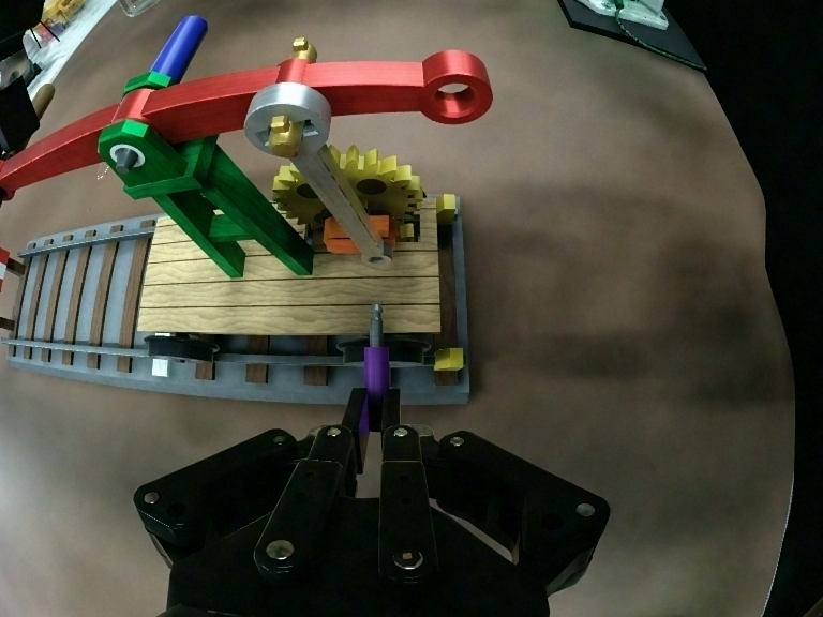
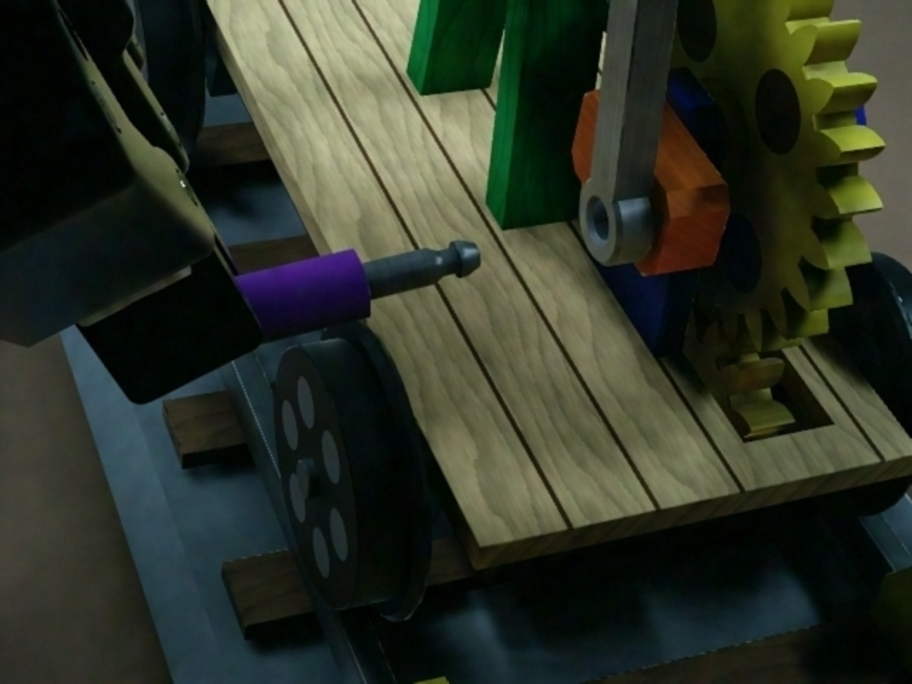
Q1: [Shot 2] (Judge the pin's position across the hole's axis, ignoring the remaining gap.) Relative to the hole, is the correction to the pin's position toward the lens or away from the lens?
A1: Toward the lens
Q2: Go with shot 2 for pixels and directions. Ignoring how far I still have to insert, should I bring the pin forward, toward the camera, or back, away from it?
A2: I should bring it forward.
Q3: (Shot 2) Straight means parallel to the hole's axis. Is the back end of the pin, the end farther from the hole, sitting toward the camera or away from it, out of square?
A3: Away from it
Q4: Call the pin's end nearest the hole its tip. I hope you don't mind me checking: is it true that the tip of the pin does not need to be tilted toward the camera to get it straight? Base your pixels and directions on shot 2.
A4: Yes
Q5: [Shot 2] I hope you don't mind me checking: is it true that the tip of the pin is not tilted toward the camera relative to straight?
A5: No
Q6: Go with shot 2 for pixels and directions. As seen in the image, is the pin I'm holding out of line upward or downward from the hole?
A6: downward
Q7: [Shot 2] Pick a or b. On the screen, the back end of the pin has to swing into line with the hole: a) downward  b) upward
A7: b
